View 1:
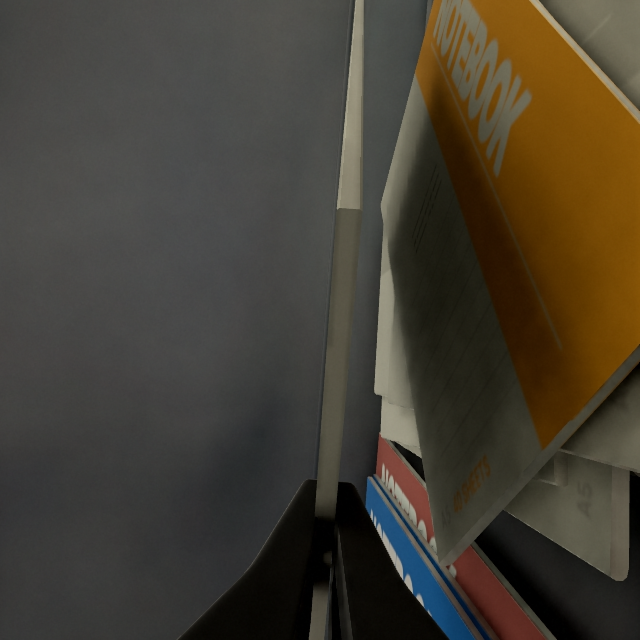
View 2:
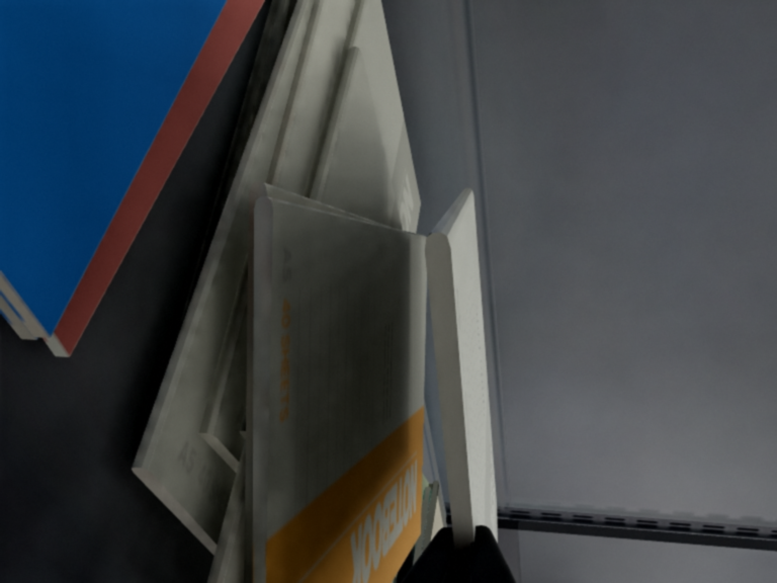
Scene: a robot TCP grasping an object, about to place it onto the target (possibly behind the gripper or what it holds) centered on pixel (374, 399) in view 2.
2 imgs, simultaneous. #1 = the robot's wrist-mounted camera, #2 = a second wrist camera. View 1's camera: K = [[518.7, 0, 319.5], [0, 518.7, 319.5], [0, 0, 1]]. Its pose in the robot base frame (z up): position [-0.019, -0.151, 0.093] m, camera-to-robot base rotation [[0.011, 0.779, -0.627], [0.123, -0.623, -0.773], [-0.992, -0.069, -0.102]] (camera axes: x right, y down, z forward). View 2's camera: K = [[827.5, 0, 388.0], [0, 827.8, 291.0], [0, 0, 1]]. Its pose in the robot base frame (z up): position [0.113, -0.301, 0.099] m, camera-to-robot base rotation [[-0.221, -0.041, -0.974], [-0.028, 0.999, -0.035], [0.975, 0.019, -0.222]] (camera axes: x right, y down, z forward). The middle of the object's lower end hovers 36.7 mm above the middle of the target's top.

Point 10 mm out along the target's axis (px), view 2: (402, 401)
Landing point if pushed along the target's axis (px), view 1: (454, 269)
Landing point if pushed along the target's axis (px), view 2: (355, 422)
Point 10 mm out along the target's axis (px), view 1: (412, 228)
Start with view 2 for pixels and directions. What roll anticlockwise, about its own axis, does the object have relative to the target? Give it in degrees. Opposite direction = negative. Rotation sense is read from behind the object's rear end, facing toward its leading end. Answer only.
8
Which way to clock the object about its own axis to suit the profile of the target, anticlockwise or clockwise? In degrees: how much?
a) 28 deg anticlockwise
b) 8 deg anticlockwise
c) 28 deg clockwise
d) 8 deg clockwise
d
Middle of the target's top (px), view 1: (438, 231)
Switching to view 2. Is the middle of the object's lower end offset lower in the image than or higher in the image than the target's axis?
Lower
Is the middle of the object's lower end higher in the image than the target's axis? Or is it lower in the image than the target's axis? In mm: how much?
7.6 mm lower
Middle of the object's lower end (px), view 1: (346, 261)
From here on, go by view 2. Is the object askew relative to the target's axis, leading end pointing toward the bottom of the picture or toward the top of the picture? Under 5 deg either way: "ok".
Down
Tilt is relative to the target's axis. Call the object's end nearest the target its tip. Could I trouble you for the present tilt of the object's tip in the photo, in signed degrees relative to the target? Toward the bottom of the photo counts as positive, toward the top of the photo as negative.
+7°
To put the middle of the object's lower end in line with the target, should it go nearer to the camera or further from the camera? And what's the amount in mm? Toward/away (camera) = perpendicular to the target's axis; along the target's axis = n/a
24.0 mm further
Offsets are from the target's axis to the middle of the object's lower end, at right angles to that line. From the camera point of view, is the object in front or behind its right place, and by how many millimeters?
In front, 24.0 mm
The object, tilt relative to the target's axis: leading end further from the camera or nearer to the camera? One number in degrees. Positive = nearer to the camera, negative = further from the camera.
4
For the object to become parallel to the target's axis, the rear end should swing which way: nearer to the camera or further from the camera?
Nearer
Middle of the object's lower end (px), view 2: (471, 428)
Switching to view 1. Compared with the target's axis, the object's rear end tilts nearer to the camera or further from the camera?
Further
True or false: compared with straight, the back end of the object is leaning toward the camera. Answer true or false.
false
